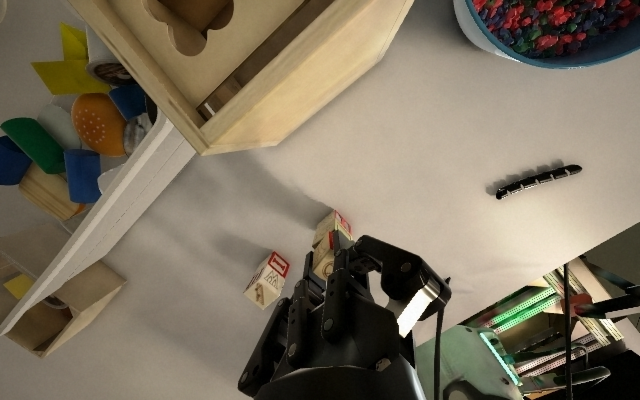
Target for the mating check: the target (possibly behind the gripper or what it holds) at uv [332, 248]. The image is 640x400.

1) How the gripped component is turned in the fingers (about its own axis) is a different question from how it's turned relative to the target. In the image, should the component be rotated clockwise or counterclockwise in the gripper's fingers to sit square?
clockwise
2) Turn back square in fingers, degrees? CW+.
+13.7°
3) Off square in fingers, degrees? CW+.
-13.7°
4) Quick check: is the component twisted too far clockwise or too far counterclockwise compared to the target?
counterclockwise
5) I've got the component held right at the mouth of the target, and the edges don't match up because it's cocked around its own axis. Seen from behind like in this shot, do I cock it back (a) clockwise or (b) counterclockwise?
a
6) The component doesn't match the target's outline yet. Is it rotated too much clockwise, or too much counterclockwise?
It's rotated too much counterclockwise.
